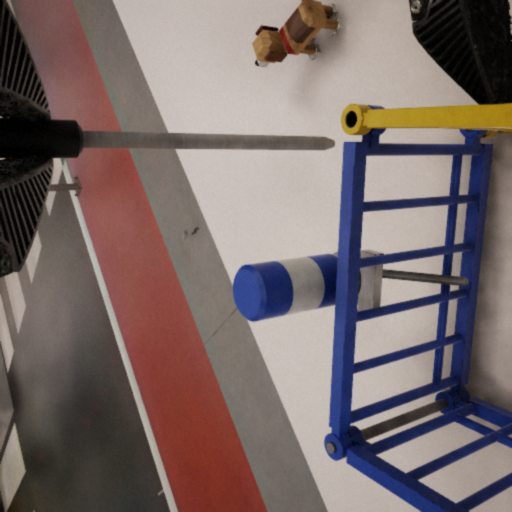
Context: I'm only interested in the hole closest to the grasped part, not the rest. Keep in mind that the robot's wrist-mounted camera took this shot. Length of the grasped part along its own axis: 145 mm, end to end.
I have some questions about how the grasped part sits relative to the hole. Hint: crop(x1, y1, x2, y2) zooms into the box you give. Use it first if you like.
crop(260, 80, 370, 190)
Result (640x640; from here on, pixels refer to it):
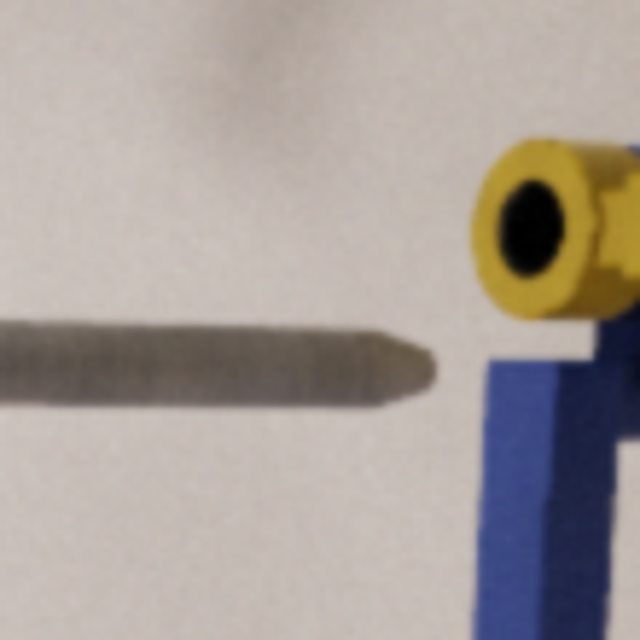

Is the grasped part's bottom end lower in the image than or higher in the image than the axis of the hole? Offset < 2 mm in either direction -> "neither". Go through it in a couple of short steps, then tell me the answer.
Leading end at [422, 370], hole at [530, 229]
Gap along the axis ≈ 14.0 mm
Pushed straight in, it lands at [555, 371]
Its miss has a component of 142.1 px down in the image
Scale that way ≈ 13.0 px/mm
Offset = 142.1 / 13.0 = 10.9 mm
Answer: lower

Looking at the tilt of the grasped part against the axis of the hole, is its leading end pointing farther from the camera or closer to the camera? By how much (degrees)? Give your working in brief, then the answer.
If it were straight, the grasped part would be seen about 48° from end-on
It's seen about 53° from end-on
Its back end leans 53 - 48 = 5° farther from the camera, so its leading end points closer to the camera
Answer: 5° closer

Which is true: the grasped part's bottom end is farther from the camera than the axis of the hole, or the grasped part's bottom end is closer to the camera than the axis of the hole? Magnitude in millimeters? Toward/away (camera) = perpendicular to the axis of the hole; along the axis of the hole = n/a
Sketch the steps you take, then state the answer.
Leading end at [422, 370], hole at [530, 229]
Gap along the axis ≈ 14.0 mm
Pushed straight in, it lands at [555, 371]
Its miss has a component of 34.3 px closer to the camera
Scale that way ≈ 8.98 px/mm
Offset = 34.3 / 8.98 = 3.8 mm
Answer: 3.8 mm closer

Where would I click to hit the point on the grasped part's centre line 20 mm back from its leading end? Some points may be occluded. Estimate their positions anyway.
[203, 366]
